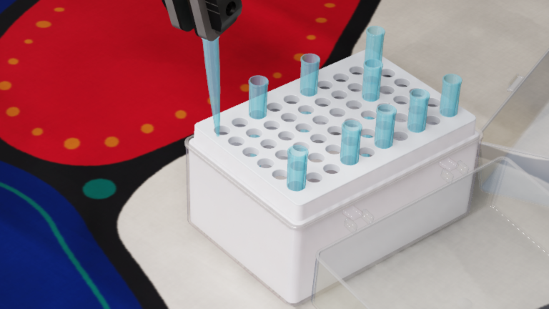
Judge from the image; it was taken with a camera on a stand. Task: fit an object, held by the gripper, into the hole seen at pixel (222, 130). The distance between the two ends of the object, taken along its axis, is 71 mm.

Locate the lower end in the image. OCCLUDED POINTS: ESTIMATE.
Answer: (217, 135)
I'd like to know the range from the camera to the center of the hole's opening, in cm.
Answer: 71.8 cm
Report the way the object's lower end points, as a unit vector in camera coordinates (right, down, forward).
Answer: [0.04, 0.84, 0.54]
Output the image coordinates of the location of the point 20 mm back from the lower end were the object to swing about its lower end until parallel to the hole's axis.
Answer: (218, 100)
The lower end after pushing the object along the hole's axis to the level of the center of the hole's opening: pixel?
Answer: (217, 136)
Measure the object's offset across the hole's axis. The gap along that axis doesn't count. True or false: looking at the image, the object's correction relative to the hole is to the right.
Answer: True
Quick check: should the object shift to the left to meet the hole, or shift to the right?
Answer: It should shift to the right.
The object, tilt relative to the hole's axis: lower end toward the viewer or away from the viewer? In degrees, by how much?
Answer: 4° toward
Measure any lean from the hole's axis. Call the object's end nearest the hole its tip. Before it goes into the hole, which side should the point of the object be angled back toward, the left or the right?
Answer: It should be angled back toward the left.
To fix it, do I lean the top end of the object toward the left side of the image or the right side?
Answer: Right side
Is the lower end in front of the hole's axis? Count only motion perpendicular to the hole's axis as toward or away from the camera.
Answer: Yes
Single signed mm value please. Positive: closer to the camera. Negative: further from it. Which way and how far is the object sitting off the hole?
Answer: 5.1
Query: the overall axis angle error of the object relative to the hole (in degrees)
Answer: 6
